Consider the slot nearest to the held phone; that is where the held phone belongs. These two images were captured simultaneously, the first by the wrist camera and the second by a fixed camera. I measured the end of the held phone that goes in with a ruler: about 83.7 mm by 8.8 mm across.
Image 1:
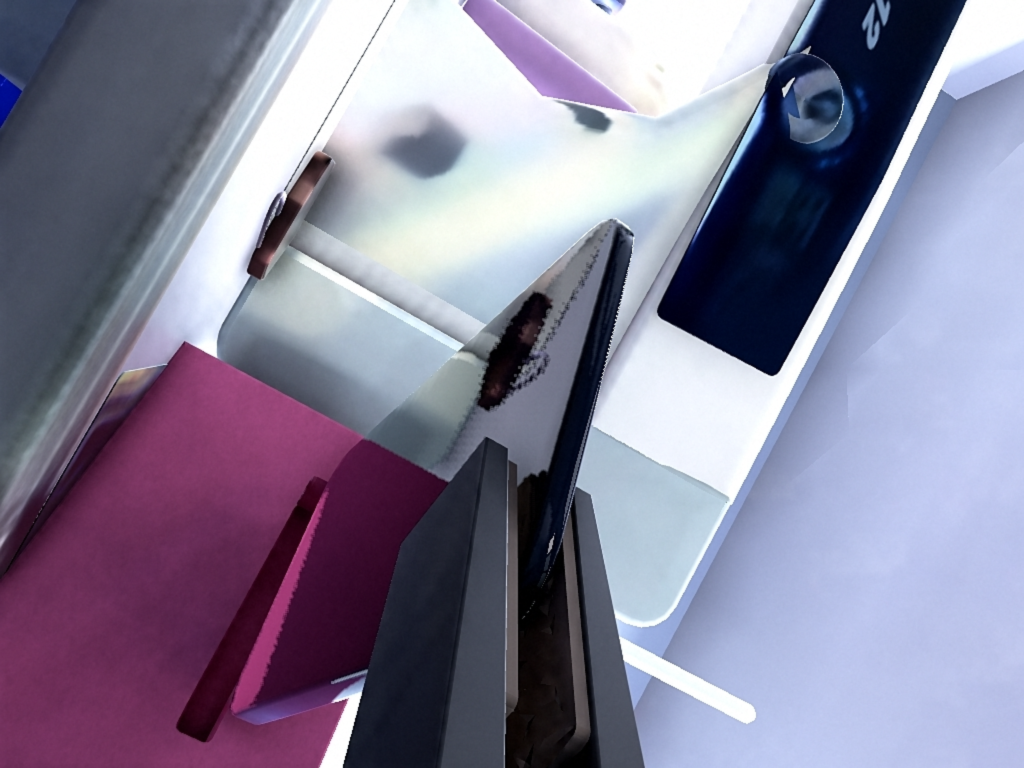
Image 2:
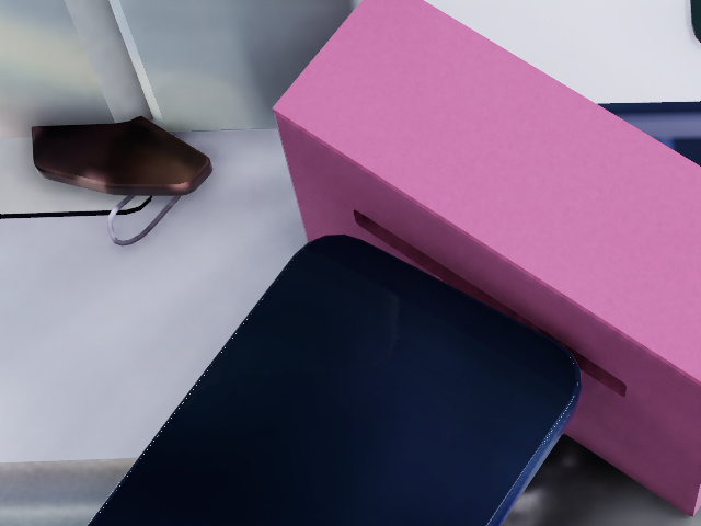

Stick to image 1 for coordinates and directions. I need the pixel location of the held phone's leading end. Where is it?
(296, 583)
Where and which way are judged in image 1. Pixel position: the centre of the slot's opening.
(266, 595)
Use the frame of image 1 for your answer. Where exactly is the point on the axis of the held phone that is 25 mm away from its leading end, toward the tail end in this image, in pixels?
(323, 564)
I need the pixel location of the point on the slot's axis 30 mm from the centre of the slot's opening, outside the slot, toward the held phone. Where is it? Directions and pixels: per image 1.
(289, 561)
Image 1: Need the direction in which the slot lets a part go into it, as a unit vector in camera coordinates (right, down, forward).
[-0.43, 0.50, 0.75]
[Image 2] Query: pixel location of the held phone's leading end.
(458, 294)
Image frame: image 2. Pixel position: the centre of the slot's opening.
(486, 301)
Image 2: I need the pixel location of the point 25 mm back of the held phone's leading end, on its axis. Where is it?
(405, 369)
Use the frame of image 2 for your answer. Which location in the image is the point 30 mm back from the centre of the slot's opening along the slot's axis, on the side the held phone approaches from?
(417, 391)
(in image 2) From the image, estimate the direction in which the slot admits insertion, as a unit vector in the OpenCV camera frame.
[0.60, -0.75, 0.27]
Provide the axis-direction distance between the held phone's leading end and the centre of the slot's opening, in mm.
4.6
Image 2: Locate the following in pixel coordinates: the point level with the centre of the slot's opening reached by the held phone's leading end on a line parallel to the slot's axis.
(468, 281)
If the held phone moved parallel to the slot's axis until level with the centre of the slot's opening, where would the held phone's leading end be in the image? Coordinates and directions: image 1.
(292, 588)
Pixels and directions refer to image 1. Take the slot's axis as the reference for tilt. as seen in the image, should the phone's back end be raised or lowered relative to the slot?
it should be raised.
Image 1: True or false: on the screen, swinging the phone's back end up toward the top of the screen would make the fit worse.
False
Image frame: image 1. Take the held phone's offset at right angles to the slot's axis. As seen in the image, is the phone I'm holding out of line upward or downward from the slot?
upward
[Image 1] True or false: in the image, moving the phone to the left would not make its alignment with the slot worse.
True
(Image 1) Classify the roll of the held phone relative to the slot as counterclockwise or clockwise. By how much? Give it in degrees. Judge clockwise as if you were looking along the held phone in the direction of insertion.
3.8 degrees counterclockwise
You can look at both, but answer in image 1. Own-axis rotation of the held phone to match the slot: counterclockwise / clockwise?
Clockwise
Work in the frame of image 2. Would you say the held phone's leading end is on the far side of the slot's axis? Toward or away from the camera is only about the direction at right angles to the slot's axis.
No
